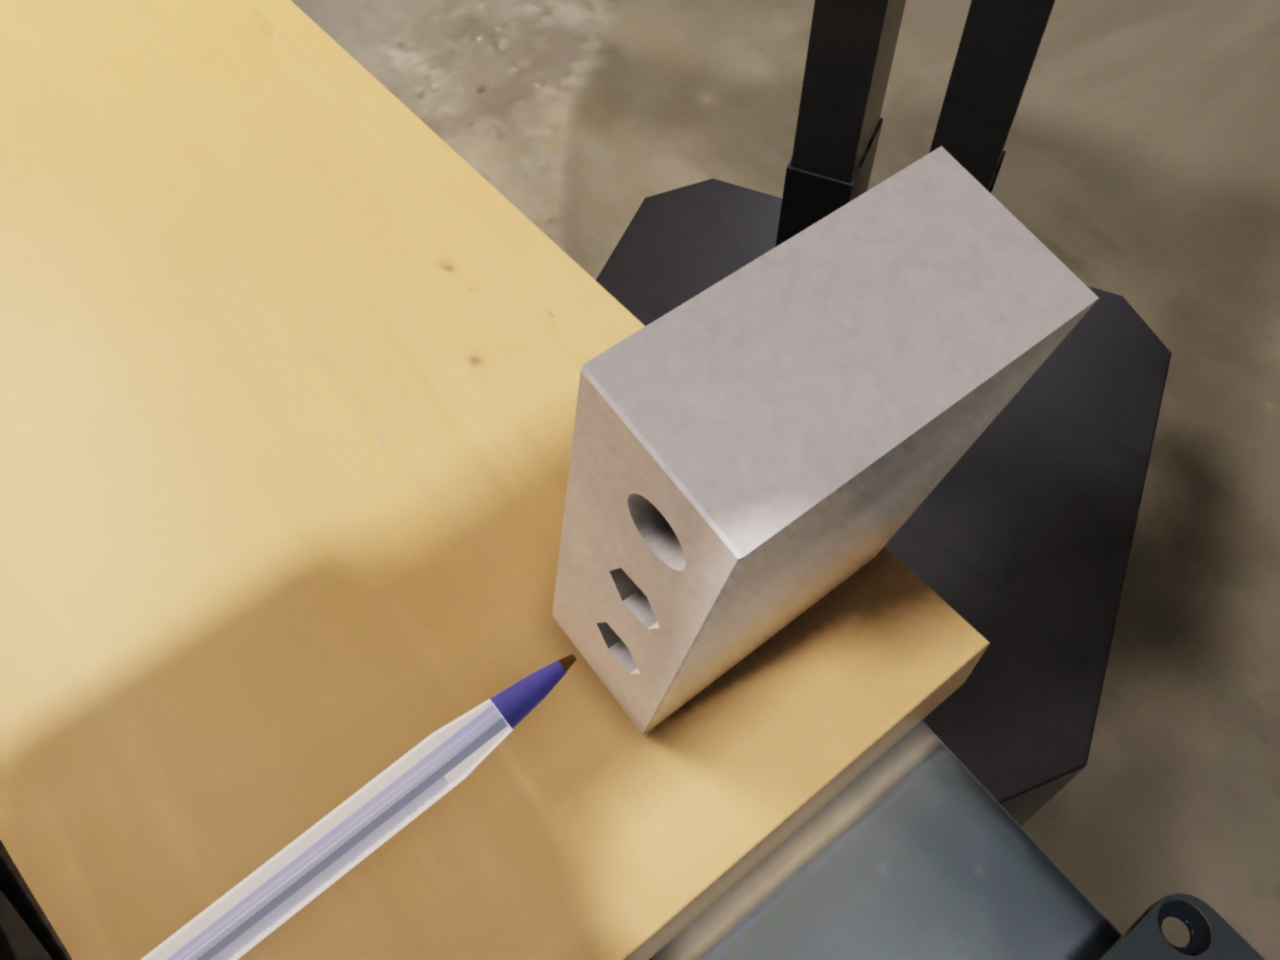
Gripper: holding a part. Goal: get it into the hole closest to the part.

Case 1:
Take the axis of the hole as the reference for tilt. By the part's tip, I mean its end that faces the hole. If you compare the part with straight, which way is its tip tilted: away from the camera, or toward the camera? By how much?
Toward the camera, 5 degrees
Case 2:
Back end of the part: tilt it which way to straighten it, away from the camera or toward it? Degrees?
Toward the camera, 5°
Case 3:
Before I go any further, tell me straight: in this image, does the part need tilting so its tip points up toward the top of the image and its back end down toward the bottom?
No
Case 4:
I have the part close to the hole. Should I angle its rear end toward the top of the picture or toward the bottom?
Top
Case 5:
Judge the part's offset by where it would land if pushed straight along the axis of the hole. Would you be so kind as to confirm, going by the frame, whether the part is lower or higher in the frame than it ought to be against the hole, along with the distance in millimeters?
Lower, 1.7 mm
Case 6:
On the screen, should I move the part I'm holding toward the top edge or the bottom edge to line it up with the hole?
top
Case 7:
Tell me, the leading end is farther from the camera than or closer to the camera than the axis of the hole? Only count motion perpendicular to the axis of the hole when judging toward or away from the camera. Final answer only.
Farther
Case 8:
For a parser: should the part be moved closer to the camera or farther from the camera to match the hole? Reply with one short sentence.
It should be moved closer to the camera.
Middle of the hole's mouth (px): (634, 599)
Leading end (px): (575, 655)
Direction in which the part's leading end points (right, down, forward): [0.78, -0.58, 0.25]
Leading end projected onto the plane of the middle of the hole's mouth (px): (634, 613)
